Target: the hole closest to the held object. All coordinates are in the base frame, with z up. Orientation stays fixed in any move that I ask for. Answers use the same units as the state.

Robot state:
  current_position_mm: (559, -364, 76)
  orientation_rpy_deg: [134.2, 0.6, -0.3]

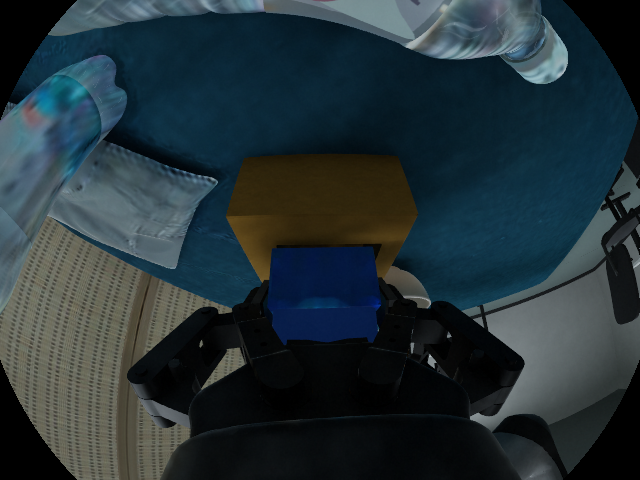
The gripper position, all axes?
(559, -364, 76)
